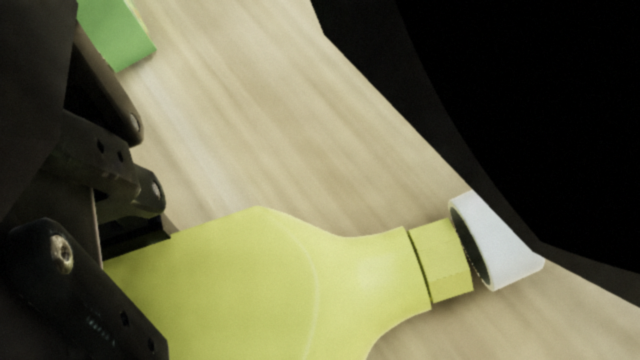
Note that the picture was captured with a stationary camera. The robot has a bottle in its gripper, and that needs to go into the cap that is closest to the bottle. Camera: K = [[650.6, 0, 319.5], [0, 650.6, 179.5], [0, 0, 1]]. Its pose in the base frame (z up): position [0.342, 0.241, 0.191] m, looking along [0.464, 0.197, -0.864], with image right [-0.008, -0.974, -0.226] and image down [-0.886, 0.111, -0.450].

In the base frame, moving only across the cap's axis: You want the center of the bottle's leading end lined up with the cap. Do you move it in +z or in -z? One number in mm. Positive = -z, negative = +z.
-2.2
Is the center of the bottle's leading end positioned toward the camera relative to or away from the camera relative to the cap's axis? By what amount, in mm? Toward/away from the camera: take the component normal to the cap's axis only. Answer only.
2.1 mm away
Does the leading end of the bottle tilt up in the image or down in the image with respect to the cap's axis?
down
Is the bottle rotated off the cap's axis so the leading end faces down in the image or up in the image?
down
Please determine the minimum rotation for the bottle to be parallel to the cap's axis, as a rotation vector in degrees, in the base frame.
[-3, -1, 6]
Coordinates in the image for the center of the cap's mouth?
(470, 245)
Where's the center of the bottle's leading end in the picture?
(458, 253)
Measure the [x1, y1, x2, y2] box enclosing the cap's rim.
[450, 206, 491, 285]
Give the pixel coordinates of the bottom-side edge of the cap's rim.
(490, 285)
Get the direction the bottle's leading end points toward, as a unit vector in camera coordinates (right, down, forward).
[0.95, -0.32, -0.02]
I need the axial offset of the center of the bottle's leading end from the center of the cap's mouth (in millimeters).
3.4
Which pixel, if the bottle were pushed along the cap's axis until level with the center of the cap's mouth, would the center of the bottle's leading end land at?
(470, 248)
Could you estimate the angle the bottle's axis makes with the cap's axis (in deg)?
6
